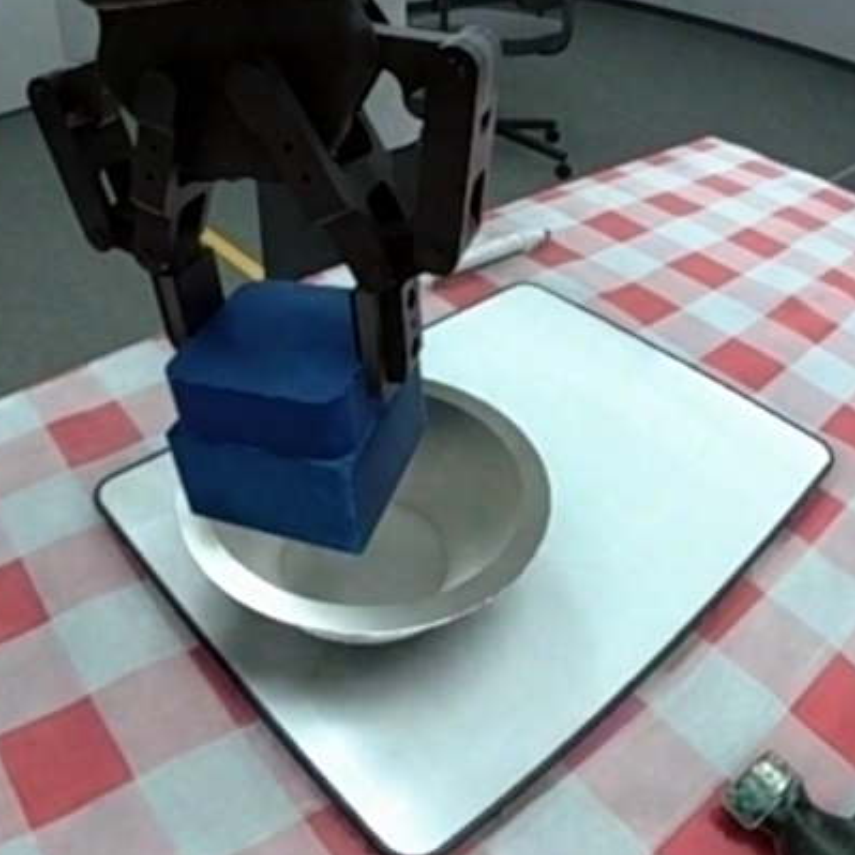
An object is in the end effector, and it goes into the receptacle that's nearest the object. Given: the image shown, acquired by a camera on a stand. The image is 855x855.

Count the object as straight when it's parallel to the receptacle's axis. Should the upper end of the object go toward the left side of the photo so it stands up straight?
No
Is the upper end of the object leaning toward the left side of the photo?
Yes
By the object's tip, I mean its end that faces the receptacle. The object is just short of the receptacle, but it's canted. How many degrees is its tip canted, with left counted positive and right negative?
-6°
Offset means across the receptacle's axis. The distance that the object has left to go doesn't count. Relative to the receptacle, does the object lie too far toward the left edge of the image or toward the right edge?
It lies too far toward the left edge.
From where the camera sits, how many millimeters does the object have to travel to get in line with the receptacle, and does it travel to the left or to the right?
18.5 mm, to the right
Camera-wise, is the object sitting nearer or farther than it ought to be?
nearer
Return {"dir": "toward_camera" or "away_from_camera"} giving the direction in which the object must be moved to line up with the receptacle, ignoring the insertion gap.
{"dir": "away_from_camera"}
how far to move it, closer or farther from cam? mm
farther, 5.3 mm
